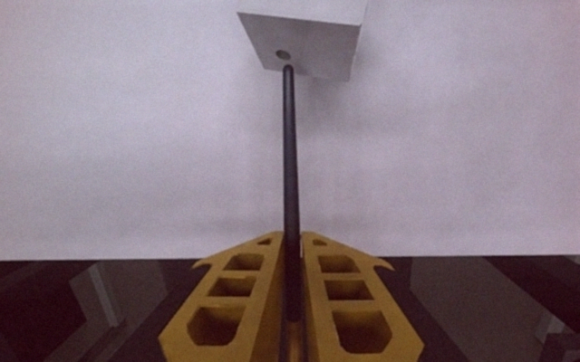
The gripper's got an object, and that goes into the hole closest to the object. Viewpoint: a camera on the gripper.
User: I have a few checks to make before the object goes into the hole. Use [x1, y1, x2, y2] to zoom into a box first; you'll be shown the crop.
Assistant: [220, 30, 320, 130]
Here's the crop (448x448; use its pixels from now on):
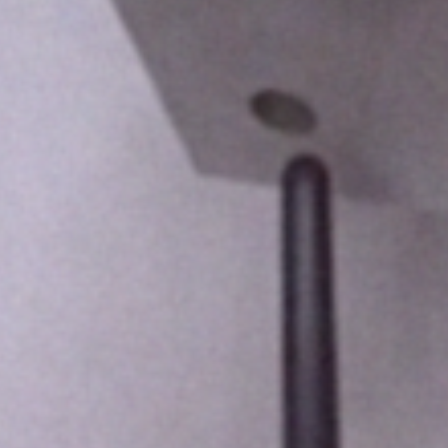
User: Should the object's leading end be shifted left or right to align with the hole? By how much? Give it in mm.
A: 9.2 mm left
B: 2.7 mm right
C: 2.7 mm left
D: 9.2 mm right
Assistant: C
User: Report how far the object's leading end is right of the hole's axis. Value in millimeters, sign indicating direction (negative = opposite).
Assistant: 2.7
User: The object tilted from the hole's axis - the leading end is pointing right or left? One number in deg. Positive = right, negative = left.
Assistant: -16
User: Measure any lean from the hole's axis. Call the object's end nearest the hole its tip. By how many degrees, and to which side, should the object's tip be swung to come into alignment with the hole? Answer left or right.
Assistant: 16 degrees, right
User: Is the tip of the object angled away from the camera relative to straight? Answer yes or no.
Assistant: no
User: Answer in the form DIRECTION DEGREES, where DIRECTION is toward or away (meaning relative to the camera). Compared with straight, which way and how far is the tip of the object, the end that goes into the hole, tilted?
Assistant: toward 5
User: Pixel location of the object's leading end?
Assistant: (304, 156)
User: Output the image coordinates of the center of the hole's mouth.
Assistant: (283, 113)
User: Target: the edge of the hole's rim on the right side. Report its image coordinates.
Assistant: (317, 125)
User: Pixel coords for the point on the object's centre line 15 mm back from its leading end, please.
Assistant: (309, 329)
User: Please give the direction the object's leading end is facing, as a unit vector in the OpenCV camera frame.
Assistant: [-0.03, -0.99, -0.11]
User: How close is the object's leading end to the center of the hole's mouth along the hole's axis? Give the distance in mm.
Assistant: 3.2 mm
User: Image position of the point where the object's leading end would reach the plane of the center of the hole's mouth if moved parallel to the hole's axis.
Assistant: (313, 122)
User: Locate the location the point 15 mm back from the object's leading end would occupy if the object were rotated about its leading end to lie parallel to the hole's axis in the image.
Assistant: (263, 317)
